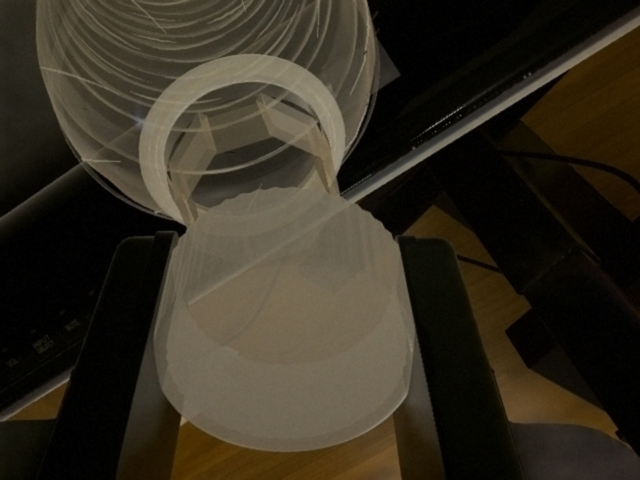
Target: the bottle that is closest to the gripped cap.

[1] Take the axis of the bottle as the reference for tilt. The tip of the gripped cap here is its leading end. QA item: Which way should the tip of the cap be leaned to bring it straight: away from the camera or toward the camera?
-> The tip should be leaned 8° toward the camera.
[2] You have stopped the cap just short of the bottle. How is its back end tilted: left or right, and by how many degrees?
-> Left, 12°
